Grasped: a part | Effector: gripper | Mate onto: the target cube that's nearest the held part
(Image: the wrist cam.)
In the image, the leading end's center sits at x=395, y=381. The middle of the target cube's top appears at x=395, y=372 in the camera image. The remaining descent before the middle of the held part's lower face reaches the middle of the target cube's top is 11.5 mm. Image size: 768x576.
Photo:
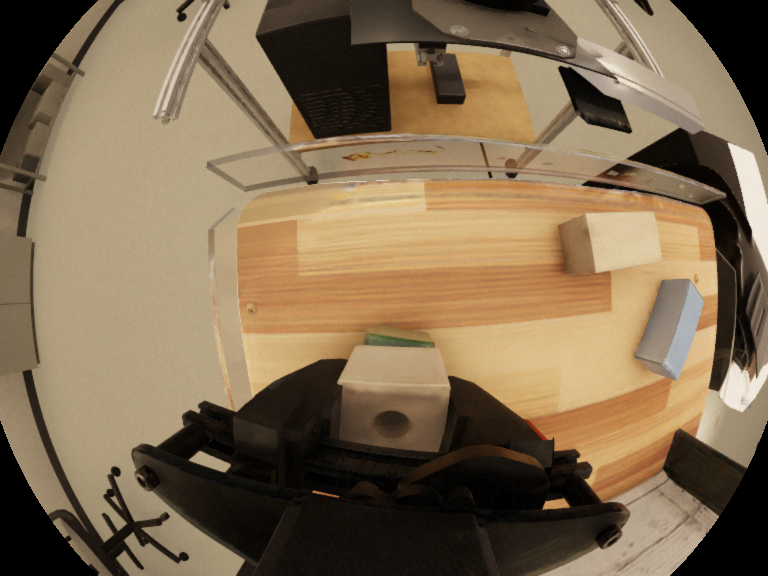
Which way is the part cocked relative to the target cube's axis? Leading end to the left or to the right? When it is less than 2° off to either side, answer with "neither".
neither

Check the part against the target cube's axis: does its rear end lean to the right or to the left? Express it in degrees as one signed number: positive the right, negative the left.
-1

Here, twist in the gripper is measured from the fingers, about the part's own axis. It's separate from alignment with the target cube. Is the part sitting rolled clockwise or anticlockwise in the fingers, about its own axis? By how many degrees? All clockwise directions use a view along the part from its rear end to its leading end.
6° anticlockwise

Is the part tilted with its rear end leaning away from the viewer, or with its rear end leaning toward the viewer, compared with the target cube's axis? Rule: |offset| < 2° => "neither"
Away

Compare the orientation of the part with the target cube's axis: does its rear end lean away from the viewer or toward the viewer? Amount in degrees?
9° away

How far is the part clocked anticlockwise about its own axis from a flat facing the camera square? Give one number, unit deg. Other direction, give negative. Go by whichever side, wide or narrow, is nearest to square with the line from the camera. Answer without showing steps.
2

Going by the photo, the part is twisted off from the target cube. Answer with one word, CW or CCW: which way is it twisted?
CCW
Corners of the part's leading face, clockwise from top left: x=355, y=343, x=439, y=347, x=432, y=414, x=356, y=410
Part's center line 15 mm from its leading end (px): x=393, y=403
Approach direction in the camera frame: [0.05, 0.00, 1.00]
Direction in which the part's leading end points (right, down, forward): [0.08, -0.16, 0.98]
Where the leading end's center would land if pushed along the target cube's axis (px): x=396, y=372
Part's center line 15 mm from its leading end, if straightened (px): x=395, y=396
